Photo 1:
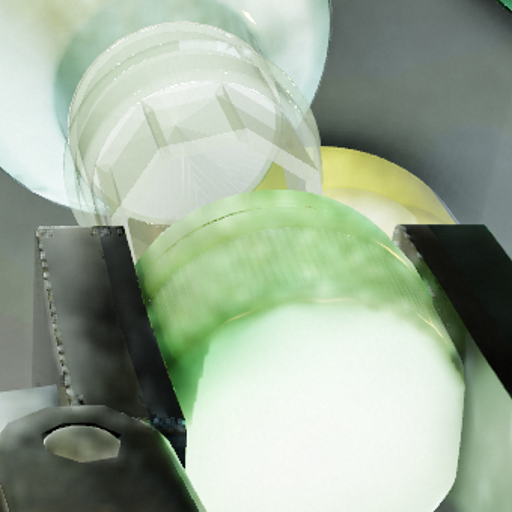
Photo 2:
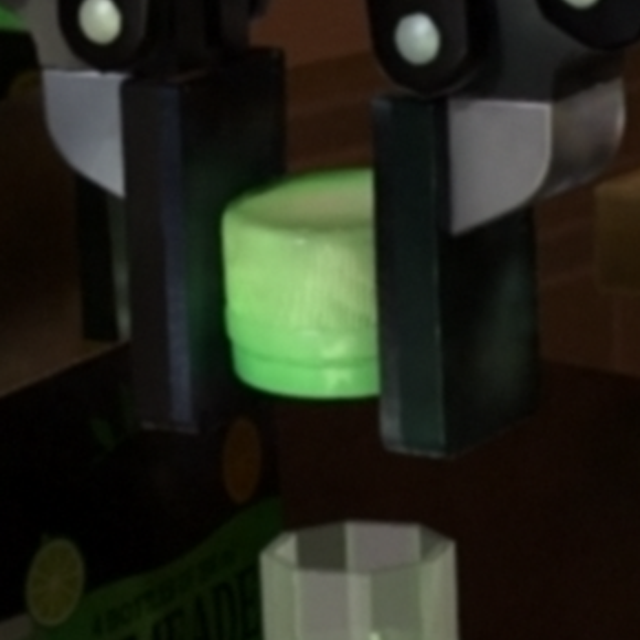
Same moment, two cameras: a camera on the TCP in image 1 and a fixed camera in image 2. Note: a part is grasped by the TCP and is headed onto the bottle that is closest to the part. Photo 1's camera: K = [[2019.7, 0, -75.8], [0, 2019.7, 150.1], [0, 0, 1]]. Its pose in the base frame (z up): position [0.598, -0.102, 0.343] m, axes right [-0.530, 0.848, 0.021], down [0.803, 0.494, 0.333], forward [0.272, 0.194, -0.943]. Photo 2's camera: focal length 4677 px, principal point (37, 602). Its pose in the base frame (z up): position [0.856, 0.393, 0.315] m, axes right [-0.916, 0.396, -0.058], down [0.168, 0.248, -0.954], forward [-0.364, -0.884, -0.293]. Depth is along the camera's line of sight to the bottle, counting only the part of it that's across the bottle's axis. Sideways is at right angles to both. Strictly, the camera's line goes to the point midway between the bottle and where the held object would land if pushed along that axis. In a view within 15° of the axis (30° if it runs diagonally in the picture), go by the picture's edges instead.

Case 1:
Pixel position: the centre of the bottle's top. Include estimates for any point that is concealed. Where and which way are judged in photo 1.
(222, 234)

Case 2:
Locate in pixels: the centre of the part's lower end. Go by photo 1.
(264, 326)

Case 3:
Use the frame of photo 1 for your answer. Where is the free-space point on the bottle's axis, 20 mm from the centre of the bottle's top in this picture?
(261, 324)

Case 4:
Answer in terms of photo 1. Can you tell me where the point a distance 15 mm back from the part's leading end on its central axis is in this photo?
(302, 421)

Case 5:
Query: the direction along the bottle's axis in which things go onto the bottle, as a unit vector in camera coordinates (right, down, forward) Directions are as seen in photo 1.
[-0.02, -0.33, 0.94]

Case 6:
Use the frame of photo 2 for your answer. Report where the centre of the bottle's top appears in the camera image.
(357, 547)

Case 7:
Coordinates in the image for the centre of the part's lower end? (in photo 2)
(351, 360)

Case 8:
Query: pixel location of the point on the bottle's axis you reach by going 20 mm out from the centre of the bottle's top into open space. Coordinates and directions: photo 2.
(350, 367)

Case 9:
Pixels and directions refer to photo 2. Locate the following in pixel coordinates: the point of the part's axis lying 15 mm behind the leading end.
(342, 224)

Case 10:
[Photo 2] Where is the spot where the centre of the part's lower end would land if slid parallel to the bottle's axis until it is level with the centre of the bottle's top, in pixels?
(359, 546)

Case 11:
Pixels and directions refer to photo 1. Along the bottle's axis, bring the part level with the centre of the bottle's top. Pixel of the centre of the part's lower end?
(223, 232)

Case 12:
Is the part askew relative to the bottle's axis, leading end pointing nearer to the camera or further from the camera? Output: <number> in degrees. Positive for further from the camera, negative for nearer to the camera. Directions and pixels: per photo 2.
+4

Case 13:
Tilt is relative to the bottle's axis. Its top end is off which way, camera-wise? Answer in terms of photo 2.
Toward the camera.

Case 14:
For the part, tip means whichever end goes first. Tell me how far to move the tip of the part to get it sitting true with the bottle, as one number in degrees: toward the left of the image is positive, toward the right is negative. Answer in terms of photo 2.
2°

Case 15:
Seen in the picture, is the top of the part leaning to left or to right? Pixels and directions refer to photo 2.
left

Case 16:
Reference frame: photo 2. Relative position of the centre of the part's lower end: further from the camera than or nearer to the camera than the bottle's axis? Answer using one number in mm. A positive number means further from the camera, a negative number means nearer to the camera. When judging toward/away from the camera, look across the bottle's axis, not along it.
0

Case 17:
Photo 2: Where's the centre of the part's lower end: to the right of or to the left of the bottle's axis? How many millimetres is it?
0 mm
